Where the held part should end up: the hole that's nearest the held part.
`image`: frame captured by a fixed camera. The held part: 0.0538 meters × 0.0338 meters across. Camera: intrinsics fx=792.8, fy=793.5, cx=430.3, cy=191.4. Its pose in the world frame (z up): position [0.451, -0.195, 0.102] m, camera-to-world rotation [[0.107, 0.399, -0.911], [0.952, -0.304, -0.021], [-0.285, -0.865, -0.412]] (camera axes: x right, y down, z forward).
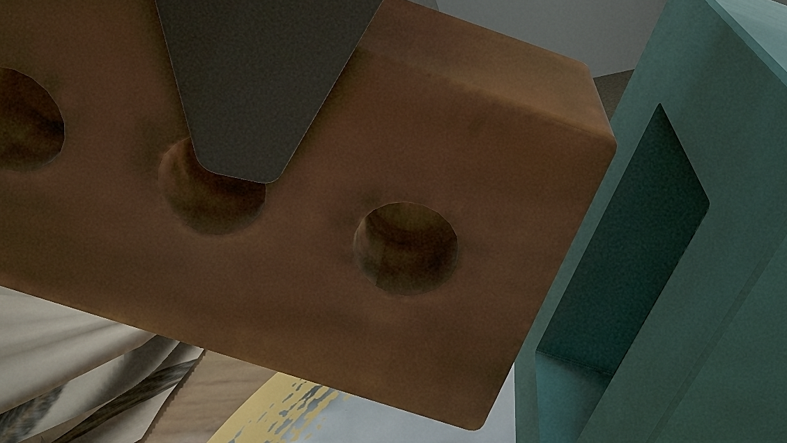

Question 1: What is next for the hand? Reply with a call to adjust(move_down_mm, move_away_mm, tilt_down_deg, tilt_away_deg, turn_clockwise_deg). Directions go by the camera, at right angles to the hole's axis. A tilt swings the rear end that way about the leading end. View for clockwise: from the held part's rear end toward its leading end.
adjust(4.4, 2.9, 0, 0, 1)
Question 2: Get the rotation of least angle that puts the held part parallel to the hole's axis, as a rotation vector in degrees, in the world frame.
[0, 0, 0]
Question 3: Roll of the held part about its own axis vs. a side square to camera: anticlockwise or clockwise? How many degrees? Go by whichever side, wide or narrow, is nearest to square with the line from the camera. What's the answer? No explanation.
27° clockwise
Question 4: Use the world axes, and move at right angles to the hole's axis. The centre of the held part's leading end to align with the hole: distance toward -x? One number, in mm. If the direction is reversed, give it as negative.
1
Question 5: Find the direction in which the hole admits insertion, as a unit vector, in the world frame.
[0.16, 0.81, -0.57]
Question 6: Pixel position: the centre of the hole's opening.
(603, 294)
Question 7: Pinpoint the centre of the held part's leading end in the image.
(538, 245)
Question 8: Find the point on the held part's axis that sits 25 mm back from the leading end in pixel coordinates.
(392, 197)
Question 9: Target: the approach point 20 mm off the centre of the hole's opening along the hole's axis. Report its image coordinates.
(490, 258)
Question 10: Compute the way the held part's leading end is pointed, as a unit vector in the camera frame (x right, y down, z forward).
[0.95, 0.32, 0.08]
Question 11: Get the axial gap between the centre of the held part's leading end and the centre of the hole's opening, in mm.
14
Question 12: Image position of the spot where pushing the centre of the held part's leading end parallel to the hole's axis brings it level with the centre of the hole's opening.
(616, 271)
